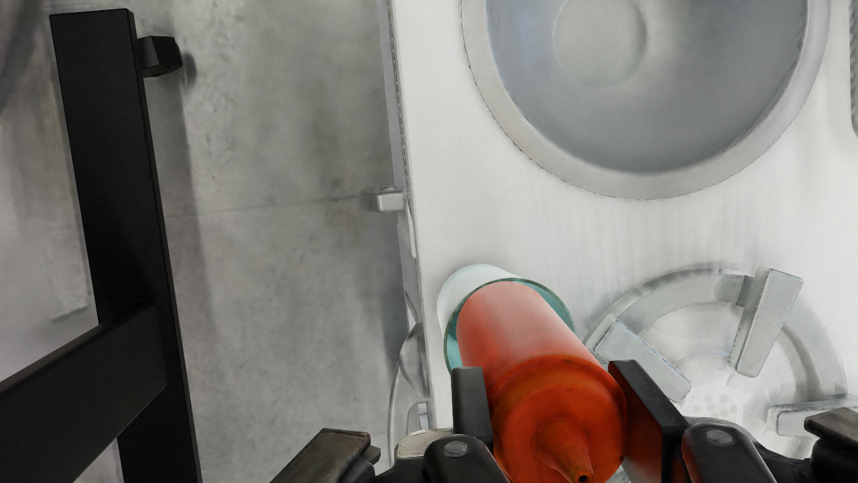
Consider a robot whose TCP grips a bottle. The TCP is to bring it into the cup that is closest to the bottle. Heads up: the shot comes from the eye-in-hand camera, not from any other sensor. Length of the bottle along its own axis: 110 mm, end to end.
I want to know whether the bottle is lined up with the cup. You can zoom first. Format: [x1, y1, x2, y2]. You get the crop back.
[380, 93, 770, 483]
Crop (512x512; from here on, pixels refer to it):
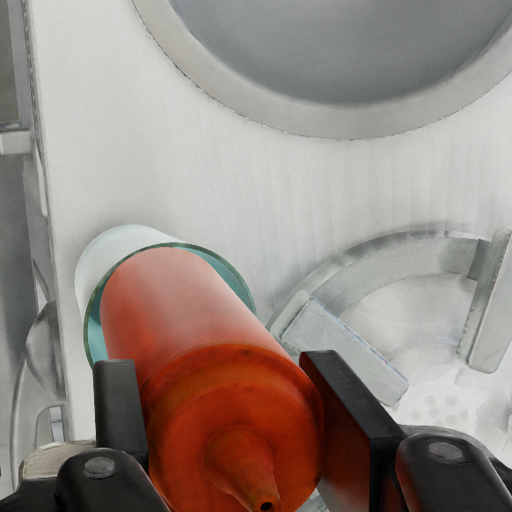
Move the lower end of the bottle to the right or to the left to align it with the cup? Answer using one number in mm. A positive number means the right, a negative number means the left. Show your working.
Leading end at (163, 309), cup at (171, 330)
Gap along the axis ≈ 1.2 mm
Pushed straight in, it lands at (162, 308)
Its miss has a component of 8.9 px to the left
Scale that way ≈ 3.71 px/mm
Offset = 8.9 / 3.71 = 2.4 mm
Answer: 2.4
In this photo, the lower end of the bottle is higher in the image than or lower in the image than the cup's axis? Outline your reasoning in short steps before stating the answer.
Leading end at (163, 309), cup at (171, 330)
Gap along the axis ≈ 1.2 mm
Pushed straight in, it lands at (162, 308)
Its miss has a component of 22.3 px toward the top of the picture
Scale that way ≈ 3.69 px/mm
Offset = 22.3 / 3.69 = 6.0 mm
Answer: Higher
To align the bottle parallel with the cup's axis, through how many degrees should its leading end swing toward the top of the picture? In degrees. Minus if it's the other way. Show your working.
Leading end at (163, 309)
50 mm back along its center line: (195, 374)
If it were straight, that would be at (210, 365)
The difference has a component of 9.0 px toward the bottom of the picture
At about 4.66 px/mm, that's 9.0 / 4.66 = 1.9 mm
Its back end leans asin(1.9 / 50) = 2° that way, so its leading end points toward the top of the picture
Answer: -2
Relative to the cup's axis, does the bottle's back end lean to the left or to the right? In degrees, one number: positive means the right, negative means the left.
-3
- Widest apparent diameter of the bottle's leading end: 129 px
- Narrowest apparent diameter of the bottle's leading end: 124 px
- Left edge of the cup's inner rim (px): (87, 332)
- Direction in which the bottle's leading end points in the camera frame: [-0.03, -0.15, 0.99]
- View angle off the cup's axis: 19°
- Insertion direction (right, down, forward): [-0.09, -0.11, 0.99]
